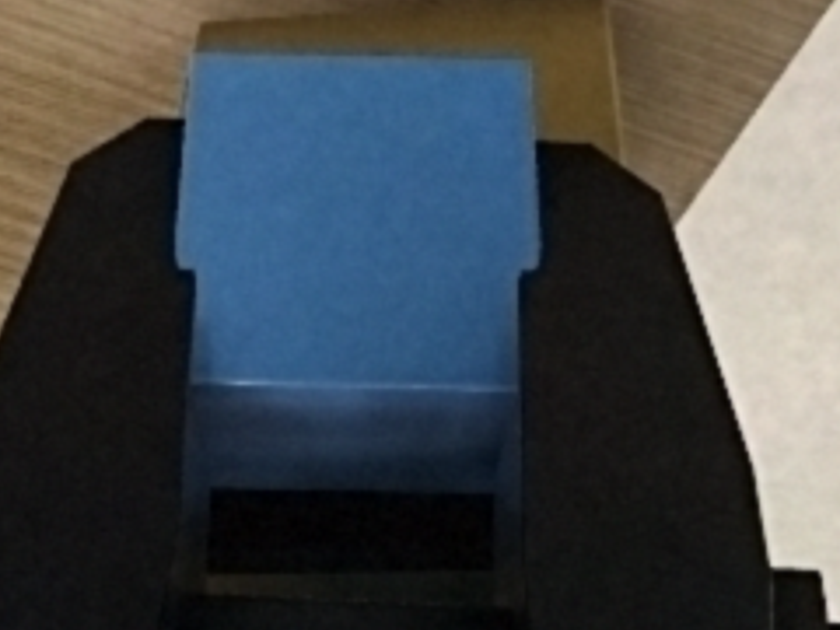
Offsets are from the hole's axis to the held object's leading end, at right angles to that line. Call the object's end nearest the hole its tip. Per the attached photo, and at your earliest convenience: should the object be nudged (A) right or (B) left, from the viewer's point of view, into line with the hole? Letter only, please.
B
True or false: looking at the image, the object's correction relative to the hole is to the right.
False
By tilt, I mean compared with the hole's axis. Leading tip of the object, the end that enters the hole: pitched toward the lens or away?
Away
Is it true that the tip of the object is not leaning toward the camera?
Yes
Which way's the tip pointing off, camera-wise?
Away from the camera.
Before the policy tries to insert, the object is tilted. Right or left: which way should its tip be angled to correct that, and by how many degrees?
Right, 4 degrees
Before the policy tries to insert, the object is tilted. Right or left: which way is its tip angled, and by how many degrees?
Left, 4 degrees
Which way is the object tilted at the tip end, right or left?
Left
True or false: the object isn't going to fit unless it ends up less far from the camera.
False
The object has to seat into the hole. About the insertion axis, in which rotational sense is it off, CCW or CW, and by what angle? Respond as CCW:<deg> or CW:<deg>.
CCW:2
